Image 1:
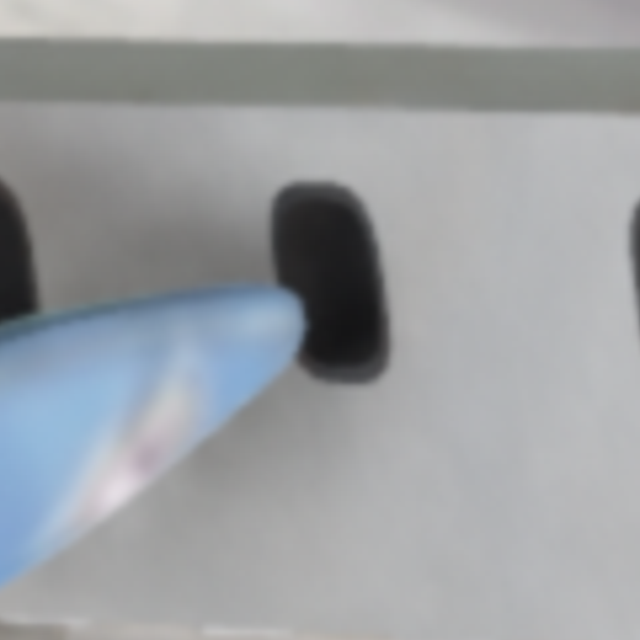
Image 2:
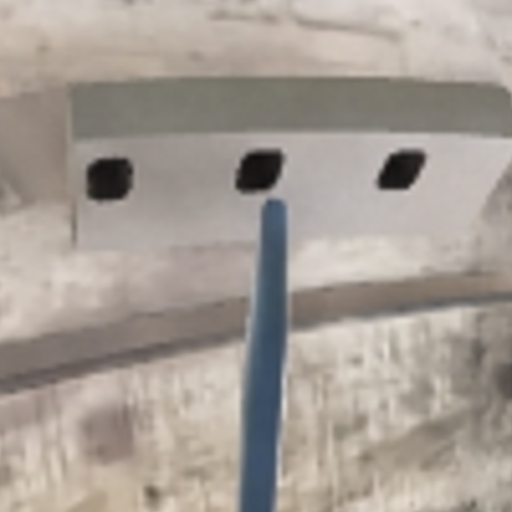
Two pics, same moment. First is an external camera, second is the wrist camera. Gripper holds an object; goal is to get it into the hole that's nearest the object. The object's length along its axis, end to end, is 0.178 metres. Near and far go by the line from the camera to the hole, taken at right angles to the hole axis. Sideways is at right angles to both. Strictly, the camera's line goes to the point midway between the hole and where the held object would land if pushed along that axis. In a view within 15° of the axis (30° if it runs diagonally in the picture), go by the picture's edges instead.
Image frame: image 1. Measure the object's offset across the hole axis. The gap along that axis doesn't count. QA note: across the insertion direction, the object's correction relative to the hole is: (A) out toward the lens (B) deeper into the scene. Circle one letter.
B

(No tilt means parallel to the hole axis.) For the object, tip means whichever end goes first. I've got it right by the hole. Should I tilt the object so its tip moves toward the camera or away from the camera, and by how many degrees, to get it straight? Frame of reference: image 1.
Tip away from the camera, 12°
